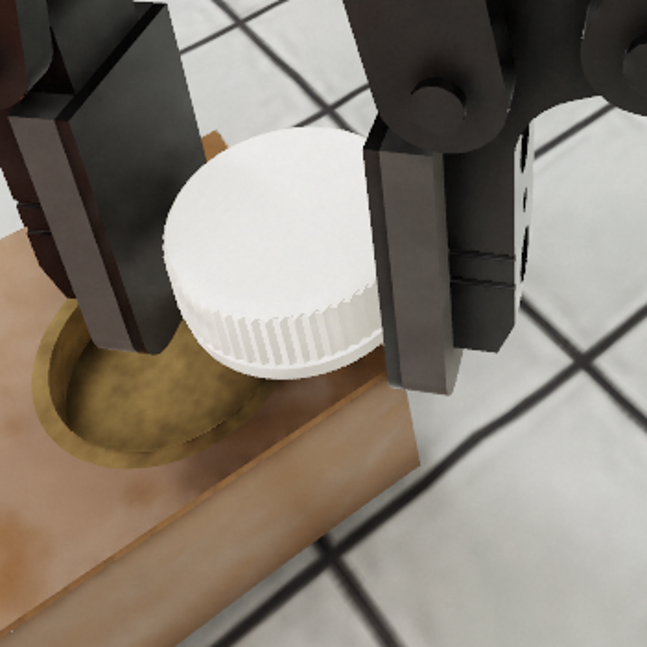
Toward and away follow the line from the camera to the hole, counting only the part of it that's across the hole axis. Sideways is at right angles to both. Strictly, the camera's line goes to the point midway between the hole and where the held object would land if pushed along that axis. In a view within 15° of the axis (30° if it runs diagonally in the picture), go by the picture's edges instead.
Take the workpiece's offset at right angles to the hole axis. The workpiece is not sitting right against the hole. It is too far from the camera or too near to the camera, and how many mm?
Too near to the camera, by 10.4 mm.
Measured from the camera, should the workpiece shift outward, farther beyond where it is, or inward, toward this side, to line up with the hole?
Outward
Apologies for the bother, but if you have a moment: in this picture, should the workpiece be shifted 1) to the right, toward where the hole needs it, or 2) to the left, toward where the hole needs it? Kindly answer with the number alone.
2
